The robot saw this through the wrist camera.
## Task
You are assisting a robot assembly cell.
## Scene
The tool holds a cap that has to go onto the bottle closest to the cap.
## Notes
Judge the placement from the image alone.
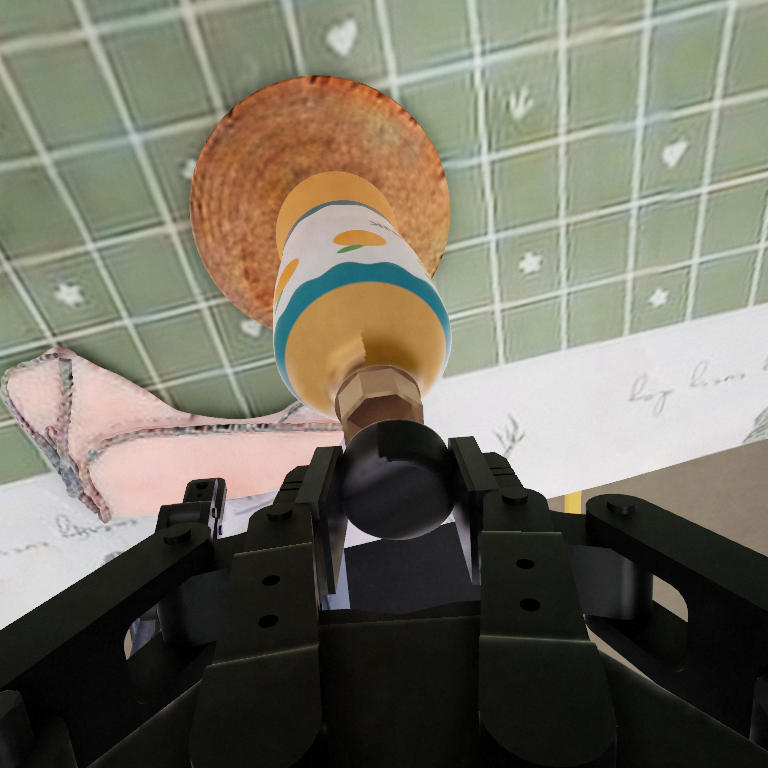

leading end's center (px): [395, 458]
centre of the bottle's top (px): [383, 426]
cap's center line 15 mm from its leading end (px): [398, 495]
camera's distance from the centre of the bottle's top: 15.5 cm
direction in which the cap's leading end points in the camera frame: [-0.03, -0.52, 0.85]
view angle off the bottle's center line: 37°
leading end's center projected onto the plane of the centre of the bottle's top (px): [392, 446]
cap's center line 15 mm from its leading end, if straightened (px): [405, 496]
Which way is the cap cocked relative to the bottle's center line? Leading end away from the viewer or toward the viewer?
away
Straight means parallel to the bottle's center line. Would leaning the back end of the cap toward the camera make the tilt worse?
Yes
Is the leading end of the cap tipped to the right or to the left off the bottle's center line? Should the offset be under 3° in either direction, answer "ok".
right
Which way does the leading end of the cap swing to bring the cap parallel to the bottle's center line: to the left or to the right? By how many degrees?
left, 6°
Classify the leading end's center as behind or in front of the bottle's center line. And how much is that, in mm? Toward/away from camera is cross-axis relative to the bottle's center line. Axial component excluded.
behind, 8 mm
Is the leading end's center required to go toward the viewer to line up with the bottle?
yes
